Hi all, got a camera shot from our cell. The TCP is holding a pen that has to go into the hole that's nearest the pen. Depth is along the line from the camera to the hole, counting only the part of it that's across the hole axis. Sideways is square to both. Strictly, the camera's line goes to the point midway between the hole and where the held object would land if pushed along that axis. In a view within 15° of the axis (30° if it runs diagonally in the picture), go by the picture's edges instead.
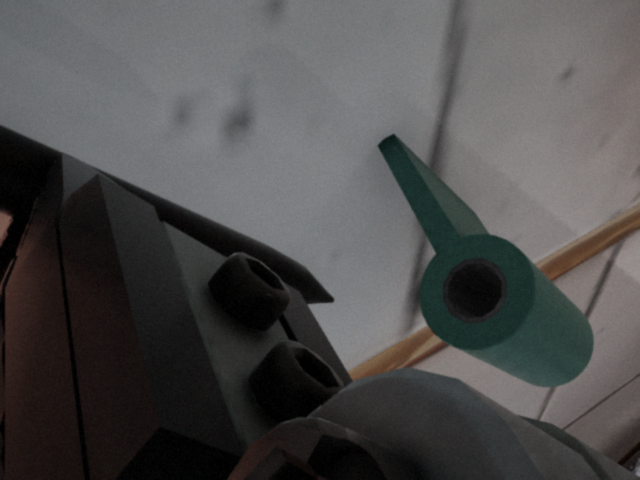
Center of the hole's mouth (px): (474, 290)
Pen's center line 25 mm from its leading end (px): (251, 268)
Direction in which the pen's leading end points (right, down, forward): [0.53, 0.27, 0.80]
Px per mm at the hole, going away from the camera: 4.4
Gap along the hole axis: 29 mm
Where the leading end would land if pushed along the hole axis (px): (397, 329)
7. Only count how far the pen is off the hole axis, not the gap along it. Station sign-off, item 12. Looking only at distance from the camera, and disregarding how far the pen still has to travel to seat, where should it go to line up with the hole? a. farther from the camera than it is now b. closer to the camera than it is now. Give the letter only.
b
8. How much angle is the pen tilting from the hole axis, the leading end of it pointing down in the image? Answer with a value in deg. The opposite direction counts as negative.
-1.8
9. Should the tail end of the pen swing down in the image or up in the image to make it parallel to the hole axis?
Up
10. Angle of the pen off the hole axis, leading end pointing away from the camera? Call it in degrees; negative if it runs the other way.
-1.1
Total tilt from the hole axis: 2.1 degrees
